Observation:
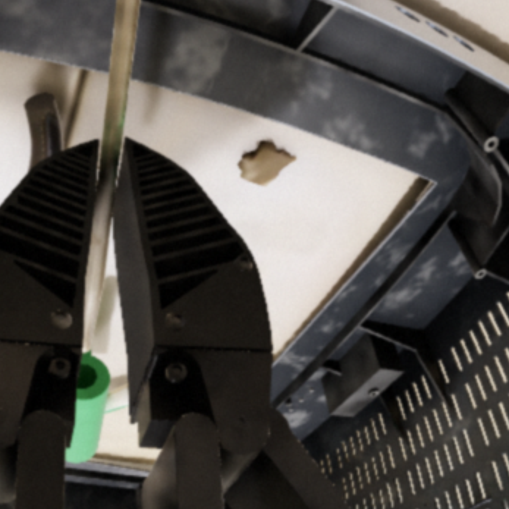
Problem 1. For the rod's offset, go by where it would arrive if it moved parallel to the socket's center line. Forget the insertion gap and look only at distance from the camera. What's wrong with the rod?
Too close to the camera.
